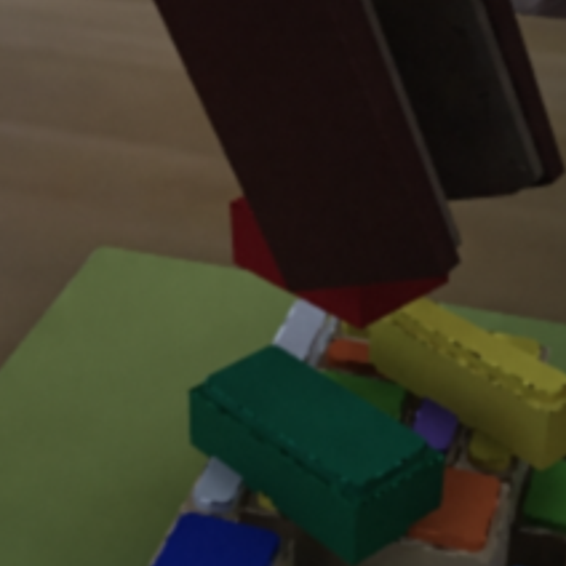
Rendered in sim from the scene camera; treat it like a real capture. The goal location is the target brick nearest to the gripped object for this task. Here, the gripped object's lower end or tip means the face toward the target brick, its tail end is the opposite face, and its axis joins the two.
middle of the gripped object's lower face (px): [337, 273]
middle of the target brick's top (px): [312, 409]
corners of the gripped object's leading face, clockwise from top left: [233, 263], [318, 222], [448, 283], [360, 330]
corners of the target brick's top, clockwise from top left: [198, 378], [273, 340], [435, 442], [356, 489]
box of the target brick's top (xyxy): [198, 340, 435, 489]
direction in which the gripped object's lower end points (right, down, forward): [0.12, 0.86, 0.49]
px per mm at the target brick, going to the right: 7.8
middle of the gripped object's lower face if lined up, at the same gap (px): [314, 322]
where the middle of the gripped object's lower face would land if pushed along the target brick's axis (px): [334, 357]
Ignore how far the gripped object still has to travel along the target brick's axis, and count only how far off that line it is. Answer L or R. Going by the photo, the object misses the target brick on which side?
R
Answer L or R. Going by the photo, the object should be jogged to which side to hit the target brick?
L
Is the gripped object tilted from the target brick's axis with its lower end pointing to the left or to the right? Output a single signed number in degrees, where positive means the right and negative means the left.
3
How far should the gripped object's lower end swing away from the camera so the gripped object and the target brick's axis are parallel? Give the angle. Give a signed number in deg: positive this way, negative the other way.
1
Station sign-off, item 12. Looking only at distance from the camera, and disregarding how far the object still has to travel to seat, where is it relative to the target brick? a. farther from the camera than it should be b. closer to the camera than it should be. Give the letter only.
a
